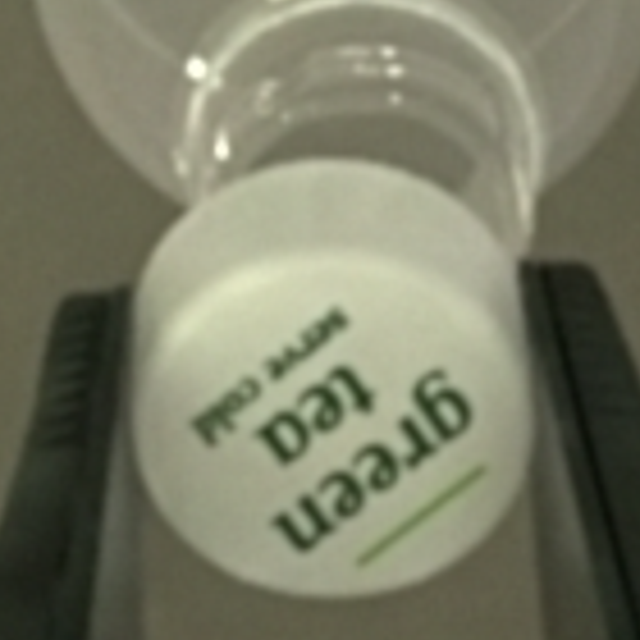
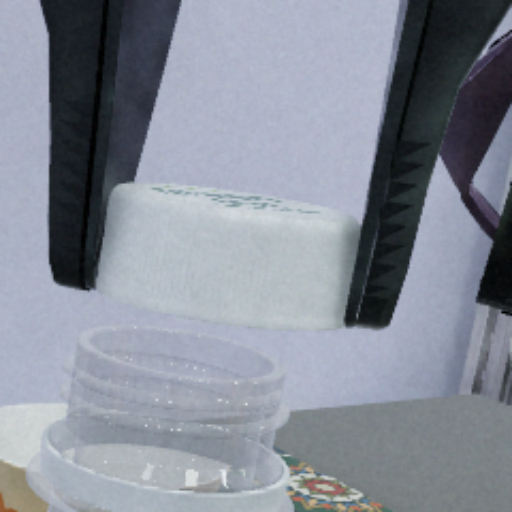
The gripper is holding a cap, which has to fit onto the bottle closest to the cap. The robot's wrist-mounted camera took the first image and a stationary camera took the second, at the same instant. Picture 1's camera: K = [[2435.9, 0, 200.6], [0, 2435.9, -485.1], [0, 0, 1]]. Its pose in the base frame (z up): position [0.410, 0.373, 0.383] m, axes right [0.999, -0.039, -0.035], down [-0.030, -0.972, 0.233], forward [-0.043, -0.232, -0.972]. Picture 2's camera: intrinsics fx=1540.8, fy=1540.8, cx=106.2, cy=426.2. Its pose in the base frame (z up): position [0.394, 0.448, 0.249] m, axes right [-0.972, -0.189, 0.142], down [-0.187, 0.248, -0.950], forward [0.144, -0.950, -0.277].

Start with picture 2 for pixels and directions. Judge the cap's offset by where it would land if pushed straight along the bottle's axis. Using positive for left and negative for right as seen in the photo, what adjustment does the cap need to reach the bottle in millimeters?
+4 mm

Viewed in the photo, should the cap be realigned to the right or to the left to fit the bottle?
Left

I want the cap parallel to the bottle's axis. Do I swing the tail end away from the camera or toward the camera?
toward

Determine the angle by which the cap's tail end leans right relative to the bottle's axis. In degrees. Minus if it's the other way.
-1

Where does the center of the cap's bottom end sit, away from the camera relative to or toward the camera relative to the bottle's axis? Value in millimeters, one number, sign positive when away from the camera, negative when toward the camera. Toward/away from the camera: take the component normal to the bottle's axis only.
5
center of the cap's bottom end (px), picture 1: [328, 332]
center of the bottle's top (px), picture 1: [365, 236]
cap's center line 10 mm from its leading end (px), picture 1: [333, 413]
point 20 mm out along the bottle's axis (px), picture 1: [374, 383]
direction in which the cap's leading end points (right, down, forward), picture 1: [0.01, -0.28, 0.96]
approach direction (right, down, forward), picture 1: [0.04, -0.23, 0.97]
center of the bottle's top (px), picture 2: [182, 351]
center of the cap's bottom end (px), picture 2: [221, 304]
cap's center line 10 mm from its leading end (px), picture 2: [233, 221]
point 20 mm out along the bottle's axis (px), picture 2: [209, 182]
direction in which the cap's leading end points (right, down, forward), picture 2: [-0.13, 0.96, 0.23]
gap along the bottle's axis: 5 mm
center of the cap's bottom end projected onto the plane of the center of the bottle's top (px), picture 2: [213, 347]
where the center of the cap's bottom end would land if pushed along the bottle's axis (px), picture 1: [327, 294]

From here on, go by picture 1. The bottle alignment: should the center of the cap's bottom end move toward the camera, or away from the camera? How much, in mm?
5 mm toward
